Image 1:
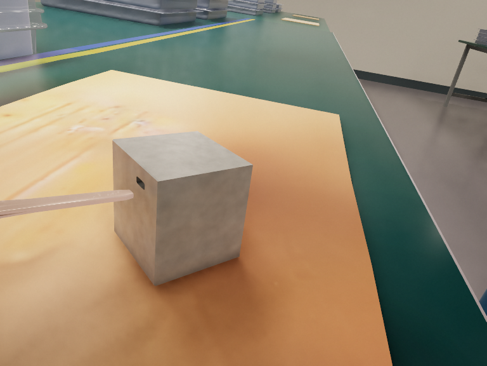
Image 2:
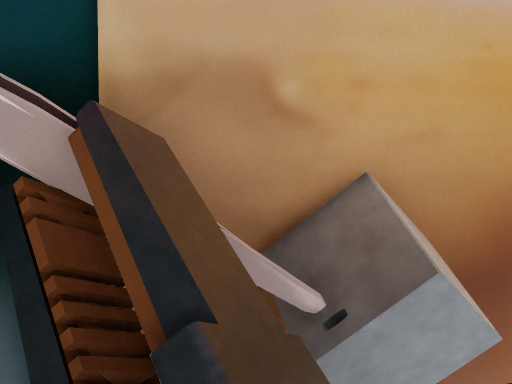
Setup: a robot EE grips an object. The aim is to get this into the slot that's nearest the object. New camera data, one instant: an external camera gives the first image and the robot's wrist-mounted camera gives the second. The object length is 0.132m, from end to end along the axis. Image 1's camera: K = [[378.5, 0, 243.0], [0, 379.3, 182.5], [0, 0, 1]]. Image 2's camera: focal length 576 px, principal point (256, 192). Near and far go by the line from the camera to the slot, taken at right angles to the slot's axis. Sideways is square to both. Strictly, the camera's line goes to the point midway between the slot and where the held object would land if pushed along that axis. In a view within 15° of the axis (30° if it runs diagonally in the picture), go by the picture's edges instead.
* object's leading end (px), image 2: (319, 306)
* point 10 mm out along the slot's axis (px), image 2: (311, 301)

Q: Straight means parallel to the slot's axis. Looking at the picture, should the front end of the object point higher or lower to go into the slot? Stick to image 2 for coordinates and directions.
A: lower
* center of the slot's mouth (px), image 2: (335, 319)

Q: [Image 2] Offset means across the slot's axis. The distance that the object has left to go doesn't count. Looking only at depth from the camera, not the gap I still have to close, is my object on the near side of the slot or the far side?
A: It's on the far side.
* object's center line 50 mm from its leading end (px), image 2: (172, 217)
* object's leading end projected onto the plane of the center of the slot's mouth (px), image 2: (327, 313)

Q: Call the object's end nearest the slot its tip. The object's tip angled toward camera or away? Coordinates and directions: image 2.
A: away

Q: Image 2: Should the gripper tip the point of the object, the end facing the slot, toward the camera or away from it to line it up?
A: Toward the camera
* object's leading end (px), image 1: (131, 193)

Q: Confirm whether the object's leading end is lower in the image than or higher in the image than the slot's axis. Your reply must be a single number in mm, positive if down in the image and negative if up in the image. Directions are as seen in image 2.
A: 0
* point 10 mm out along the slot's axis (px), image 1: (111, 188)
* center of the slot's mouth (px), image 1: (140, 183)
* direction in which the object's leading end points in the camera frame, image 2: [0.61, 0.46, 0.65]
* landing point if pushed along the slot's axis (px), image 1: (141, 191)
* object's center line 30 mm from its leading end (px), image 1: (31, 205)
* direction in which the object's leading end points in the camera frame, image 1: [0.75, -0.09, 0.65]

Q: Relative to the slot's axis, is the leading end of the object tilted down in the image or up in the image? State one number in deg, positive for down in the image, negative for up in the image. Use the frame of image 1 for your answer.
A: 4

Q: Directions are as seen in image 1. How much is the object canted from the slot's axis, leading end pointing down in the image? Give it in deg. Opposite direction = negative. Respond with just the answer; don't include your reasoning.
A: 4
